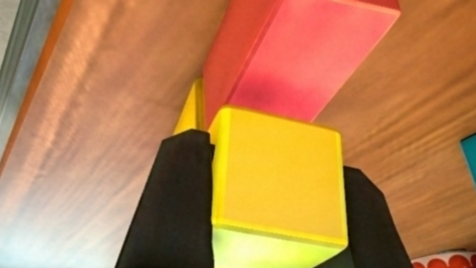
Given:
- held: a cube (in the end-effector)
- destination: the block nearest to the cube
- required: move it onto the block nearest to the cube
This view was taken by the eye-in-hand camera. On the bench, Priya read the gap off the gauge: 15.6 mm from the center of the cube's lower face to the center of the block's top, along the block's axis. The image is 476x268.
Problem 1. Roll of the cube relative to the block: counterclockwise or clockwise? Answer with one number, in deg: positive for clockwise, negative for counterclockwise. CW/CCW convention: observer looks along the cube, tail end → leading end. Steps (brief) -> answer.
Across its leading end, its midline runs from (204, 132) to (315, 156)
Matched to the block, that would run from (205, 132) to (314, 156)
So it's rolled about 1° counterclockwise
Final answer: -1

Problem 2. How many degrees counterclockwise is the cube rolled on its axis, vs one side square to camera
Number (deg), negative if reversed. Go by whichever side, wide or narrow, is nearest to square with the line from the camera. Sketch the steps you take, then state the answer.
Across its leading end, its midline runs from (204, 132) to (315, 156)
Square to the camera, that would run from (203, 143) to (321, 145)
So it's rolled about 20° clockwise
Final answer: -20

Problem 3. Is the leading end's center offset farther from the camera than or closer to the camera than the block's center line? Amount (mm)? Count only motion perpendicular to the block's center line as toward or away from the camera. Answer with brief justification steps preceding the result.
Leading end at (261, 144), block at (287, 88)
Gap along the axis ≈ 15.6 mm
Pushed straight on, it lands at (255, 95)
Its miss has a component of 2.4 px farther from the camera
Scale that way ≈ 2.26 px/mm
Offset = 2.4 / 2.26 = 1.1 mm
Final answer: Farther, 1.1 mm

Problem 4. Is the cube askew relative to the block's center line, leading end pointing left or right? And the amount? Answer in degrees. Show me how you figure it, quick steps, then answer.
Leading end at (261, 144)
20 mm back along its center line: (259, 218)
If it were straight, that would be at (269, 218)
The difference has a component of 9.8 px left
At about 4.33 px/mm, that's 9.8 / 4.33 = 2.3 mm
Its tail end leans asin(2.3 / 20) = 7° that way, so its leading end points right
Final answer: Right, 7 deg

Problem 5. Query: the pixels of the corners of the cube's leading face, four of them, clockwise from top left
(221, 99), (343, 127), (291, 179), (191, 159)

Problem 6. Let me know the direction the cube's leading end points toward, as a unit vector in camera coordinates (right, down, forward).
[0.07, -0.86, 0.50]
